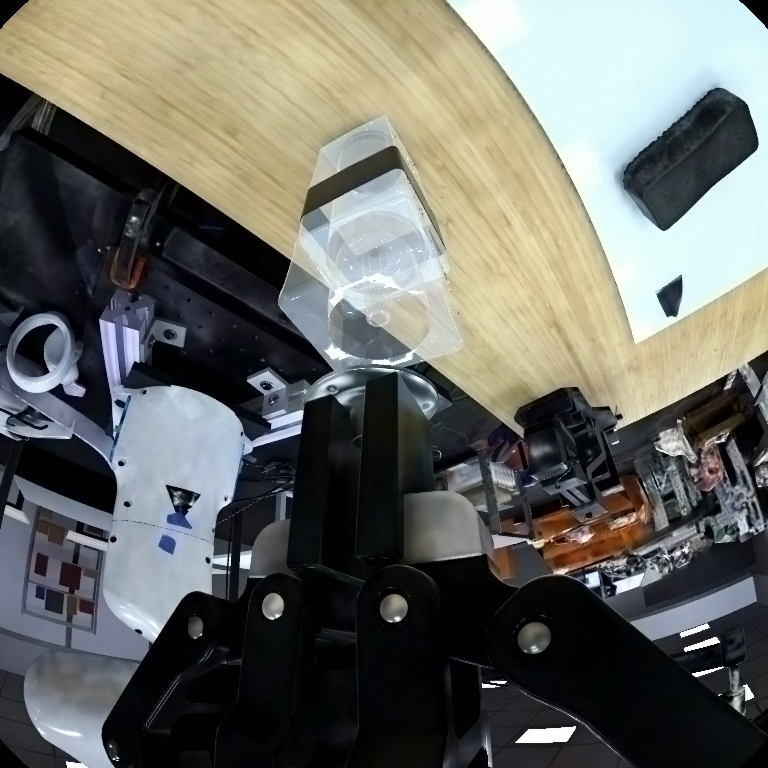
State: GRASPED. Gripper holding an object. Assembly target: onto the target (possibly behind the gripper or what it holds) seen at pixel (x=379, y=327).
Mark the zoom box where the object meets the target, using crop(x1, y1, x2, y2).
crop(150, 100, 500, 450)
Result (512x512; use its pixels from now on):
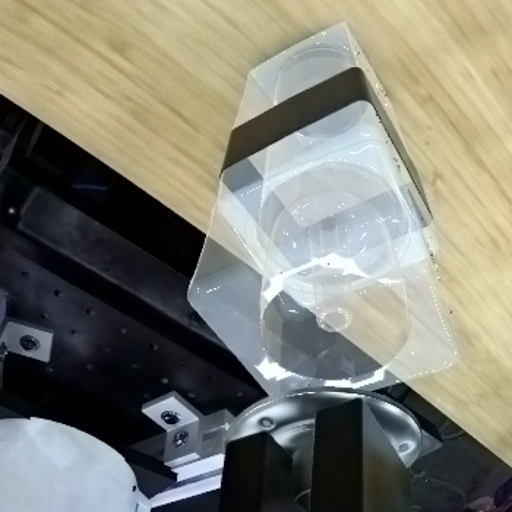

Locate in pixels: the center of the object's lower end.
(323, 447)

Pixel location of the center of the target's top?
(335, 332)

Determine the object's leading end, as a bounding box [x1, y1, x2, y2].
[224, 385, 422, 492]

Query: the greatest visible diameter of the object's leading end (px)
198 px

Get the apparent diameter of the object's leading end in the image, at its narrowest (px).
106 px

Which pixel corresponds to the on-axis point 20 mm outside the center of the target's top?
(340, 411)

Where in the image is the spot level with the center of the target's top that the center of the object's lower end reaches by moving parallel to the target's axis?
(318, 310)

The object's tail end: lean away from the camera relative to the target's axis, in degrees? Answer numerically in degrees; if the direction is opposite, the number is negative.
0

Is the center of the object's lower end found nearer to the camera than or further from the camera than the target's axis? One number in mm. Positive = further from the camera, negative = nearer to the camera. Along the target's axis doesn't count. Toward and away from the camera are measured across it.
-6.3
